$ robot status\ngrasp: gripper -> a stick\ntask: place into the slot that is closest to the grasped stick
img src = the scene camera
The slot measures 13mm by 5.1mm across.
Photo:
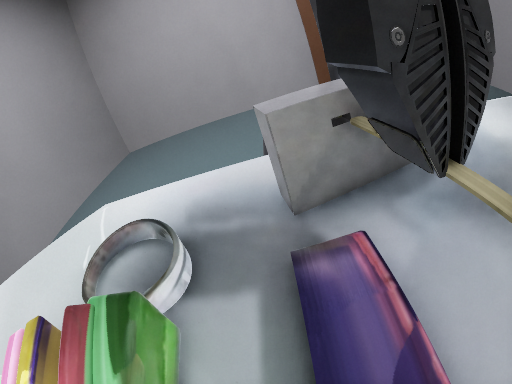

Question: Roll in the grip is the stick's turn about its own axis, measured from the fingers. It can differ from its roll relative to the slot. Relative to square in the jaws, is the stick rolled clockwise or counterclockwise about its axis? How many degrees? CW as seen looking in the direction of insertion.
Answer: Counterclockwise, 1°

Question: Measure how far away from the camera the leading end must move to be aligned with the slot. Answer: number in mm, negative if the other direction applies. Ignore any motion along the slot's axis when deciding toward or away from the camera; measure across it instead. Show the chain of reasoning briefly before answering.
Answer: Leading end at (354, 118), slot at (341, 119)
Gap along the axis ≈ 4.4 mm
Pushed straight in, it lands at (349, 117)
Its miss has a component of 6.6 px away from the camera
Scale that way ≈ 1.42 px/mm
Offset = 6.6 / 1.42 = 4.6 mm
So: -4.6

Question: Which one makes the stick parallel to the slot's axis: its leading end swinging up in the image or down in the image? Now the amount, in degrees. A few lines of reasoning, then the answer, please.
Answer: Leading end at (354, 118)
50 mm back along its center line: (420, 151)
If it were straight, that would be at (420, 150)
The difference has a component of 0.8 px down in the image
At about 2.42 px/mm, that's 0.8 / 2.42 = 0.3 mm
Its rear end leans asin(0.3 / 50) = 0° that way
So: 0°
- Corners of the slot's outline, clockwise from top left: (331, 118), (350, 112), (351, 120), (332, 127)
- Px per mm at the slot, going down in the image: 1.7
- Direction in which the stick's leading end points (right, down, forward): [-0.24, -0.48, 0.84]
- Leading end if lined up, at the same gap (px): (345, 121)
